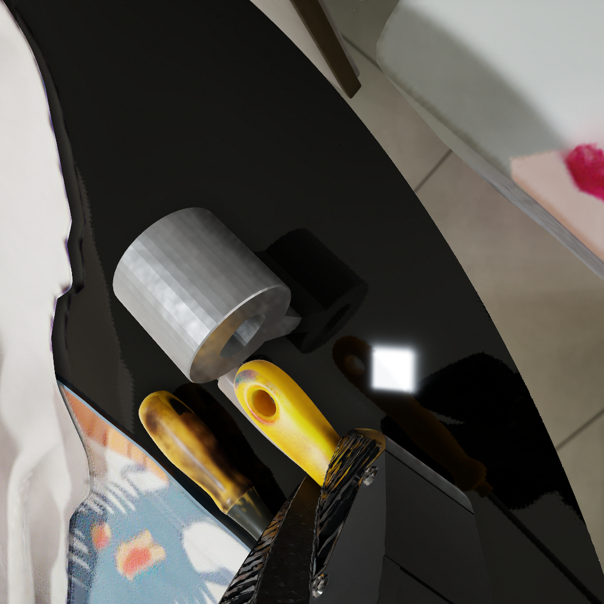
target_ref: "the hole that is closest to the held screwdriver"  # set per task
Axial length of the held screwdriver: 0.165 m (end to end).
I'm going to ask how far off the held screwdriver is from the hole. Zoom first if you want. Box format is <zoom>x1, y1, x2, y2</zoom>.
<zoom>190, 270, 410, 490</zoom>
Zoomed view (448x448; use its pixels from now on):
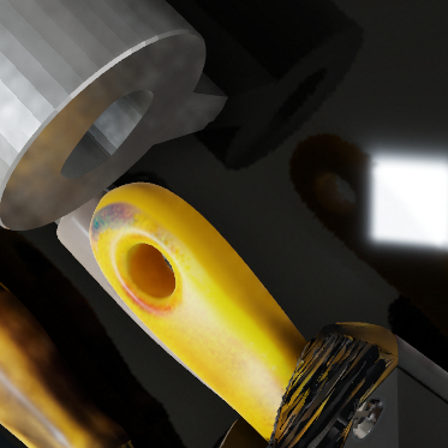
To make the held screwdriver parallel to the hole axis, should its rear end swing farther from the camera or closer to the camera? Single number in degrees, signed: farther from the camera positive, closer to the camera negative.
-1
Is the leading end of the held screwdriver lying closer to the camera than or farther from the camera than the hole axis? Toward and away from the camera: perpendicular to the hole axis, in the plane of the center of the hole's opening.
farther
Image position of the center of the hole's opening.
(107, 134)
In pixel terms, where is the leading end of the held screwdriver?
(105, 194)
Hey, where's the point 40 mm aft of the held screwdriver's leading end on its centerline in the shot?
(265, 370)
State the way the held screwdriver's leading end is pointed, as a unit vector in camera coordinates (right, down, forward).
[-0.68, -0.68, 0.29]
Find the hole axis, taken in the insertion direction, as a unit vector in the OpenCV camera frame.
[-0.68, -0.67, 0.30]
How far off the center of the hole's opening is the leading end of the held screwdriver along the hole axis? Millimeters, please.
6.8 mm
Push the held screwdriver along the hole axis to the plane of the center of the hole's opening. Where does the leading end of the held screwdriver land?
(80, 167)
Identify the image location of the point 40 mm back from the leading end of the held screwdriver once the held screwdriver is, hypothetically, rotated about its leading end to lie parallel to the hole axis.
(266, 368)
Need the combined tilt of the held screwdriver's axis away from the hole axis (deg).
1 degree
